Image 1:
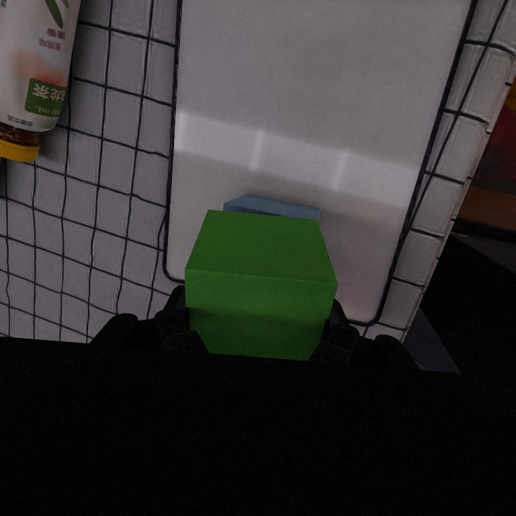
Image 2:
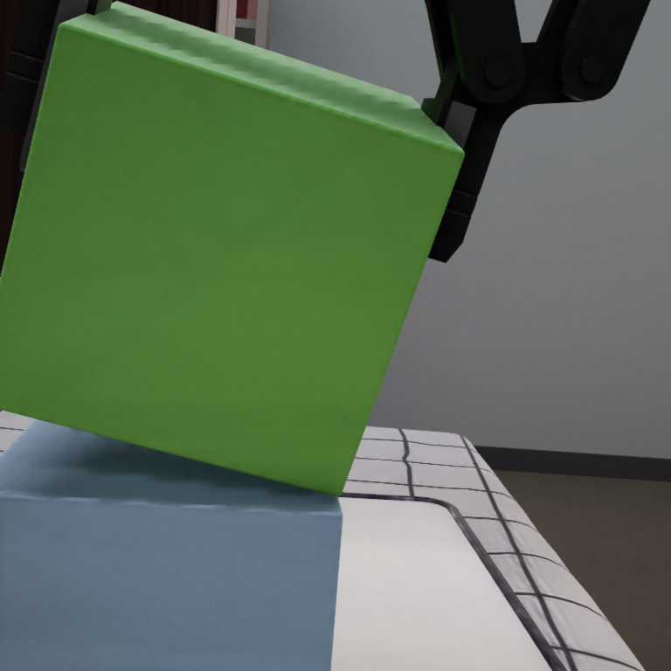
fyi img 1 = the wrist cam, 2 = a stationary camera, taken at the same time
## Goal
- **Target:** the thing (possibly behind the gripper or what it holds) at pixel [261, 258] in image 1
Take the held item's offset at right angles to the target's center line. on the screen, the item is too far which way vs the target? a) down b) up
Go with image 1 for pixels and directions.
b
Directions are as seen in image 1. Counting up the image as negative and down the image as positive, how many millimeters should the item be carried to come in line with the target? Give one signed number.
+3.5 mm
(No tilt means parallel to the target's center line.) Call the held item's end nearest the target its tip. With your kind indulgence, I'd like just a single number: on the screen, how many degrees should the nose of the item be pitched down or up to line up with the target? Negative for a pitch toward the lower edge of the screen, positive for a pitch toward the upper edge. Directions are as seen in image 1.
-14°
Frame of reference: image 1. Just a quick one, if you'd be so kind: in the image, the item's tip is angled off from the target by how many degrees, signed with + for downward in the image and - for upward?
-14°
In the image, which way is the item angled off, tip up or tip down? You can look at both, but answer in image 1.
Tip up
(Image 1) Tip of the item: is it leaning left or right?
Left.
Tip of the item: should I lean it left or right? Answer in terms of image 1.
Right.
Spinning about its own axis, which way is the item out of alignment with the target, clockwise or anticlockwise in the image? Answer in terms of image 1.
It's out anticlockwise.
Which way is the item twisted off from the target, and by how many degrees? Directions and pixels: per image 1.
Counterclockwise, 3°
